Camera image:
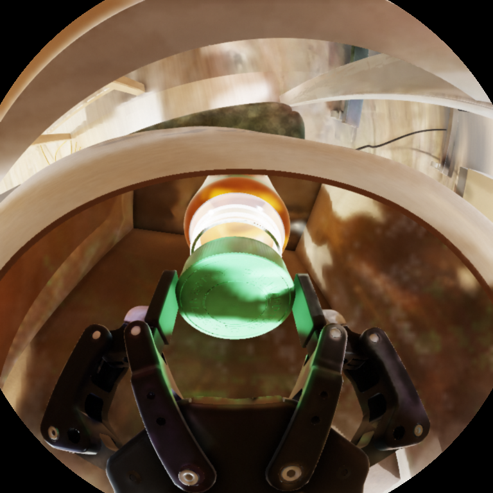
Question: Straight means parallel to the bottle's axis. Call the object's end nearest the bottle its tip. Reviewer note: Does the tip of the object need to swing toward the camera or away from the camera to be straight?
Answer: The tip needs to swing 3° toward the camera.
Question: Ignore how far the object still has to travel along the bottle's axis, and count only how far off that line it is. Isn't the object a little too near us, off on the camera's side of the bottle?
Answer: No
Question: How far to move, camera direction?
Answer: 9.8 mm toward the camera.
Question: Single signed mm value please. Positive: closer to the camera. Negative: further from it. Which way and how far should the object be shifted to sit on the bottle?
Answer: 9.8
